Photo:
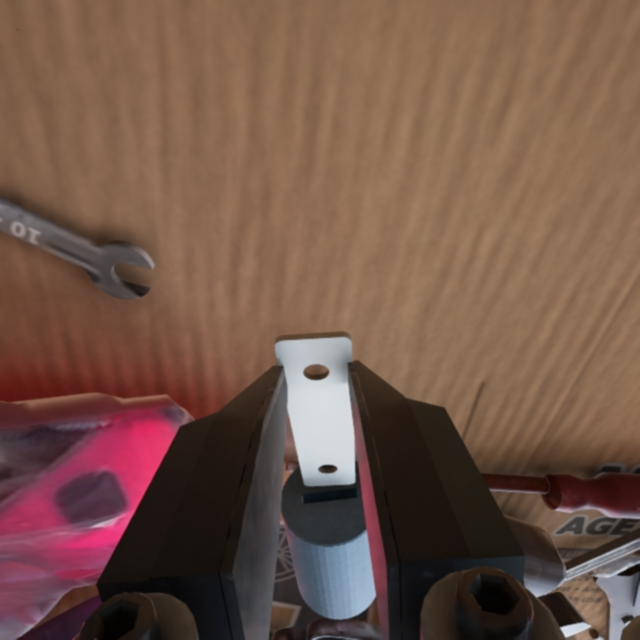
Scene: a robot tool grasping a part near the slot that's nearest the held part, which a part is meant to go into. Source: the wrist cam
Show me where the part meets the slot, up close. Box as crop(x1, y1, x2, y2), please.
crop(210, 330, 480, 600)
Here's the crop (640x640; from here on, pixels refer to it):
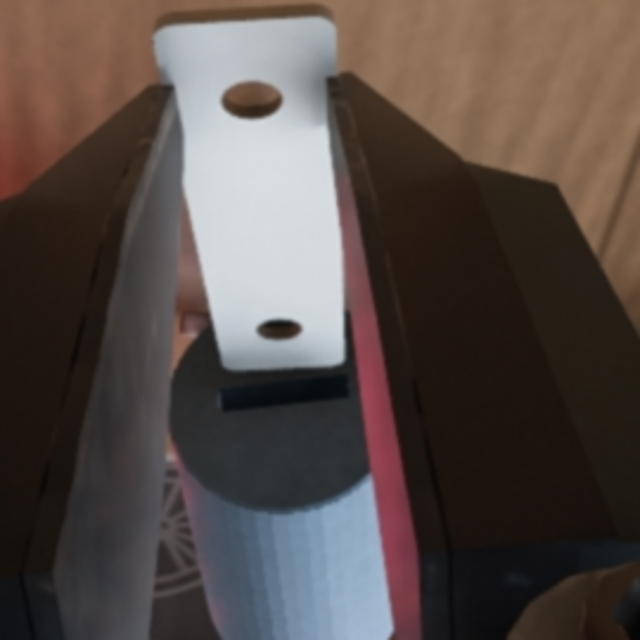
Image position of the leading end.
(283, 362)
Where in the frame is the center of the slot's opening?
(284, 393)
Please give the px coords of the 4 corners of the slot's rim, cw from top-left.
(218, 388), (347, 373), (351, 397), (219, 412)
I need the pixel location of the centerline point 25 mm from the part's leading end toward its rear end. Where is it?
(272, 266)
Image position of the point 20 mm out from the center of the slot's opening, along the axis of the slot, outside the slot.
(273, 299)
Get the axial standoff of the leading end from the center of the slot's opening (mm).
7.9 mm
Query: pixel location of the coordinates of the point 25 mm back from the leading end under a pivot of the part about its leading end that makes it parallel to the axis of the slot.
(269, 234)
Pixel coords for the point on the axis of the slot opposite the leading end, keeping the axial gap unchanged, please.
(280, 357)
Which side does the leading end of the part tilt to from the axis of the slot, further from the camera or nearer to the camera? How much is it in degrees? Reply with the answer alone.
further, 11°
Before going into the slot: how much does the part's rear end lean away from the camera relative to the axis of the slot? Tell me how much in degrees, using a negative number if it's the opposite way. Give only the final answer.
-11
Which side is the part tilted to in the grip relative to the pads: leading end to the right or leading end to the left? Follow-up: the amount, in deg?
0°
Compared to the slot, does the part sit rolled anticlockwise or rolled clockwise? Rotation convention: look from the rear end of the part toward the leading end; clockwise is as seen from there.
clockwise
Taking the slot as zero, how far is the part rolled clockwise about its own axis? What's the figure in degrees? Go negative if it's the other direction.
4
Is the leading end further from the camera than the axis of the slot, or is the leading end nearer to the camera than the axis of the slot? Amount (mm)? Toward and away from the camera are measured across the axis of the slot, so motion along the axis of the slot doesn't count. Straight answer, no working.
nearer, 0.7 mm
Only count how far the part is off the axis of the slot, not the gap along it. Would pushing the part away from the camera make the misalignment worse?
No
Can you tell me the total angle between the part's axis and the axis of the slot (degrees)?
11°
